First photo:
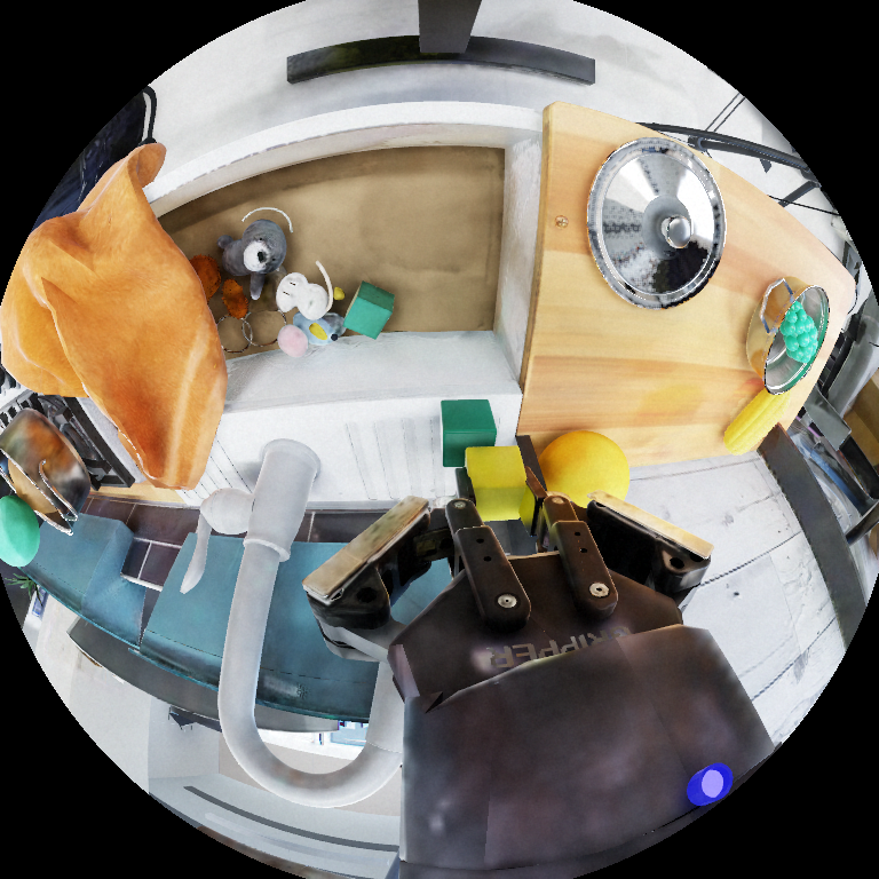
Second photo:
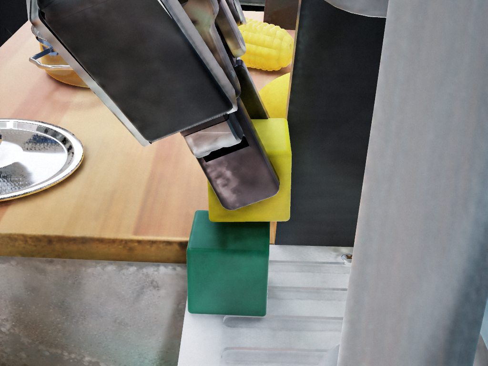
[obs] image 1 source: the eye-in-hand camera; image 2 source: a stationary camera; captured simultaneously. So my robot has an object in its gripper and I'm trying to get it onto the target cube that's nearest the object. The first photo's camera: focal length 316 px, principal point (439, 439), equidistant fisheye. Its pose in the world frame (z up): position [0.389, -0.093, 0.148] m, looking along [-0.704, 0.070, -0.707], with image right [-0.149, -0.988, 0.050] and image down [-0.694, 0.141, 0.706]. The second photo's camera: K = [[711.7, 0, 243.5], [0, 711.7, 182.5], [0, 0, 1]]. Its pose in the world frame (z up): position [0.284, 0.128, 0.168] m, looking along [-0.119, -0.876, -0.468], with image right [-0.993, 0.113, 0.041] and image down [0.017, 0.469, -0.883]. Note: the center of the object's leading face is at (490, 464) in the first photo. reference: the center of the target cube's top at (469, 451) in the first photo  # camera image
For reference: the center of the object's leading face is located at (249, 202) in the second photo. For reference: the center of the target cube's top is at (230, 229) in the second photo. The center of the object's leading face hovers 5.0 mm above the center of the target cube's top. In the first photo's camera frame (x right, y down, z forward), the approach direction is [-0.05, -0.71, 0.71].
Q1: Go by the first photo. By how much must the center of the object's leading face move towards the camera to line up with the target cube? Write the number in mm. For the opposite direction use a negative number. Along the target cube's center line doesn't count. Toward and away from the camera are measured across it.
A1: 9
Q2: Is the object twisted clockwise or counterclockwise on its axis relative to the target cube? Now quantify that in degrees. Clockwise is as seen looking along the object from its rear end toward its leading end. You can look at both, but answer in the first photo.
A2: Counterclockwise, 2°
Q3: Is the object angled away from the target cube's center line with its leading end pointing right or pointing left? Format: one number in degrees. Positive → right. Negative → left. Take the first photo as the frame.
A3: 2
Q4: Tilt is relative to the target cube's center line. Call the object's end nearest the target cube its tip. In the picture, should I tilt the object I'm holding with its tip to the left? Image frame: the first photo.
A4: Yes
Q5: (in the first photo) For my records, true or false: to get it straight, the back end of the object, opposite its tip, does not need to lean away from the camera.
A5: False
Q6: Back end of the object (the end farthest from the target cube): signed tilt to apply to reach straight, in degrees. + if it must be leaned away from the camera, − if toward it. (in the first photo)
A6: 4°
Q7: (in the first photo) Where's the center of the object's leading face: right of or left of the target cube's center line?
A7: Right
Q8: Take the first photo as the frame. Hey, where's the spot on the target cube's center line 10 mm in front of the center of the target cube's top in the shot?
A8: (471, 464)
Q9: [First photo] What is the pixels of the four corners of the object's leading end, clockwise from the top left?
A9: (465, 445), (518, 444), (511, 480), (464, 482)
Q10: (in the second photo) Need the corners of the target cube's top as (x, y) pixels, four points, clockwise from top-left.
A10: (195, 207), (270, 211), (269, 253), (186, 248)
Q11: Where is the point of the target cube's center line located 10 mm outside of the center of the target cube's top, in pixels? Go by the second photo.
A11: (231, 205)
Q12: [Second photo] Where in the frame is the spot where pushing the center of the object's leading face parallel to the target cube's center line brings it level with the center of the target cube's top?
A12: (248, 213)
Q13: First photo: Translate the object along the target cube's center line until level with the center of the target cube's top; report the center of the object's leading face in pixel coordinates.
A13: (488, 457)
